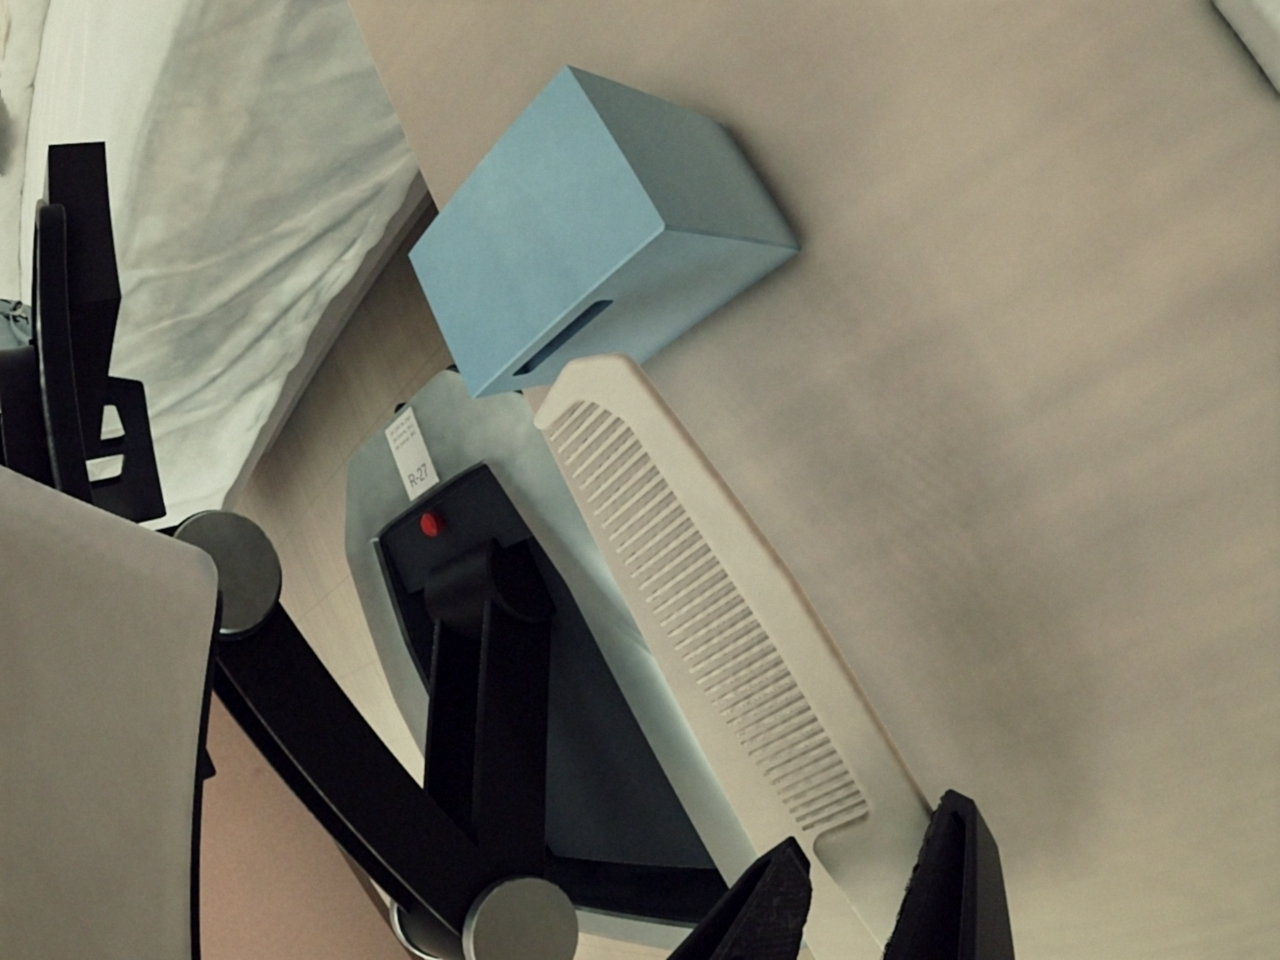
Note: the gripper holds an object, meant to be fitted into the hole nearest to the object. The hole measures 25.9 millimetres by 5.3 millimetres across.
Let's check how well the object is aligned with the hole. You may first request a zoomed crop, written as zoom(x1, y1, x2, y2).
zoom(370, 120, 1060, 810)
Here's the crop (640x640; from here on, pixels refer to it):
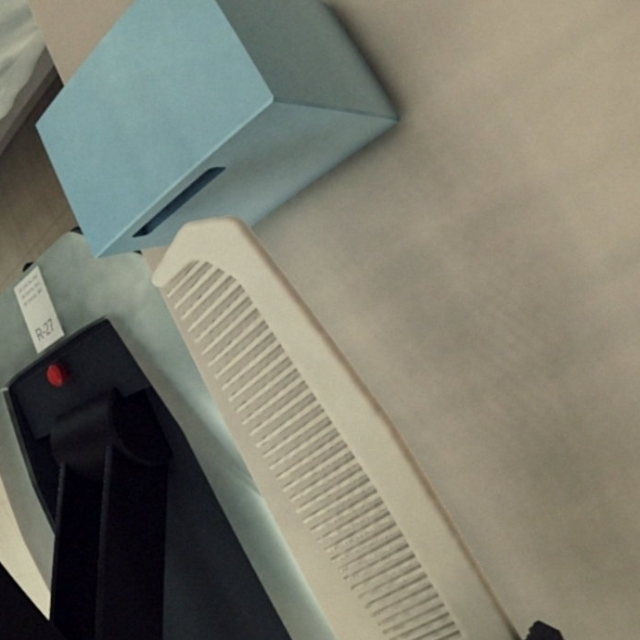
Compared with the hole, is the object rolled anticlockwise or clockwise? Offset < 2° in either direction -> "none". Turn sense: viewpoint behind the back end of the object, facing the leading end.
clockwise
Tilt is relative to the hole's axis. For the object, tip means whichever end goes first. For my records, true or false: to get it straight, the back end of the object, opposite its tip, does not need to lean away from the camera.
True
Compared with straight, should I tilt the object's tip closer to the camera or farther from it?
Farther from the camera.
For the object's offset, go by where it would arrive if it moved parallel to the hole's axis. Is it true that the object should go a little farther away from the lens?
Yes
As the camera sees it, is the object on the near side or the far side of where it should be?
the near side
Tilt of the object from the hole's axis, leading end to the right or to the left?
left
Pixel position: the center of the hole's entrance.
(176, 203)
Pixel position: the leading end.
(184, 225)
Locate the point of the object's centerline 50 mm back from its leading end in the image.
(327, 455)
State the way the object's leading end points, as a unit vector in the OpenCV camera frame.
[-0.53, -0.85, 0.01]
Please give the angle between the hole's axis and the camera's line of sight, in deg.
72°
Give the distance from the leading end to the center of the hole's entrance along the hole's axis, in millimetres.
6 mm
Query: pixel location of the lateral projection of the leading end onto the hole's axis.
(189, 229)
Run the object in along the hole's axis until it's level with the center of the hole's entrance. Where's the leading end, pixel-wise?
(171, 199)
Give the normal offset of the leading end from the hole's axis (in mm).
4 mm
